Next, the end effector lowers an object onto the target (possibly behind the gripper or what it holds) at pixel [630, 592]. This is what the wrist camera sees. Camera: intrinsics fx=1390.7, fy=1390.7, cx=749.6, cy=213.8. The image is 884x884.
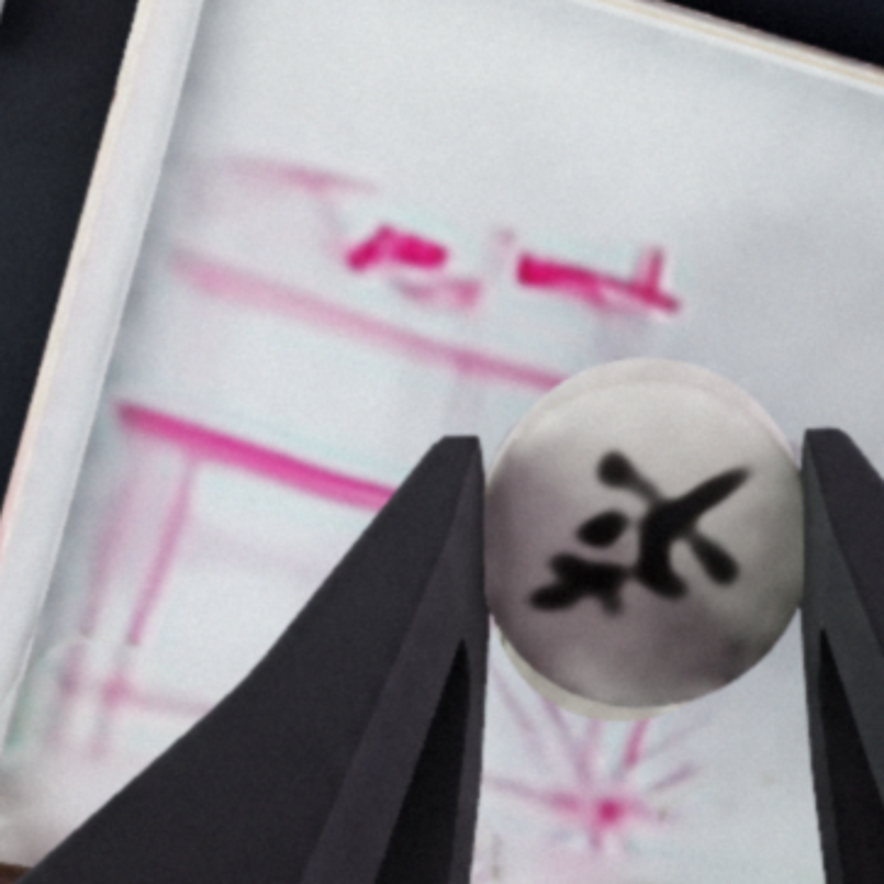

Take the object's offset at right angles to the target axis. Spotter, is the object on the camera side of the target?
Yes
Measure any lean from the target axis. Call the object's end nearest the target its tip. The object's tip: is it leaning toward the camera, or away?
away
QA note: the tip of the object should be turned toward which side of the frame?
Left
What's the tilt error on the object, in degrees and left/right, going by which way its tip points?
6° right
